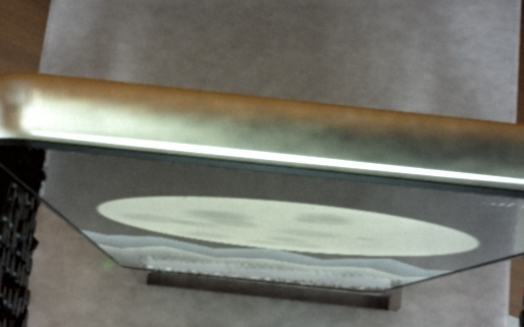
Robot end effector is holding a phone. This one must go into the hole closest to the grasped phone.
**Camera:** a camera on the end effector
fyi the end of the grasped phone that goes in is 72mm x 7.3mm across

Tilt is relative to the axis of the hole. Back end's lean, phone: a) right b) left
a
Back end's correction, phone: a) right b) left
b
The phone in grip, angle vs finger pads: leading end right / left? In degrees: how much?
left, 1 degree
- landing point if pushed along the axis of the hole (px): (250,271)
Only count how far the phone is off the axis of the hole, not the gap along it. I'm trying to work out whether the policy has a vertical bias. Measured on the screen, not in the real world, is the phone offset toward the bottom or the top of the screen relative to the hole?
Top
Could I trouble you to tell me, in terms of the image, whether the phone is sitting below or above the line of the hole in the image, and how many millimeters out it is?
Above, 3 mm
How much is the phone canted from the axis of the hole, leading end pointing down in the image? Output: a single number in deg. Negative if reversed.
-8
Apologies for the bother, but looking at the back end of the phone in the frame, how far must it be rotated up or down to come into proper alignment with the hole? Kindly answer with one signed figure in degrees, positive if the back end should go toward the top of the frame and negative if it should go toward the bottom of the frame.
+8°
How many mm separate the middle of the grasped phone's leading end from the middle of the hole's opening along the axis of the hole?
Hard to tell when looking along the axis: about 0 to 21 mm. A side view would settle it.
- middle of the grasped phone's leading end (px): (250,267)
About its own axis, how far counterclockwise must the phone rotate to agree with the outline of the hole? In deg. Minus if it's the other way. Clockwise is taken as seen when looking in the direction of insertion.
-1
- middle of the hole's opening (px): (268,281)
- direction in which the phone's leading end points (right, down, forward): [-0.04, 0.10, 0.99]
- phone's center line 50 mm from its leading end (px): (261,250)
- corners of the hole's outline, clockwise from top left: (139,252), (402,280), (400,312), (134,283)
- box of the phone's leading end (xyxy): [130, 242, 369, 293]
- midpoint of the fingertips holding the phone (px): (290,193)
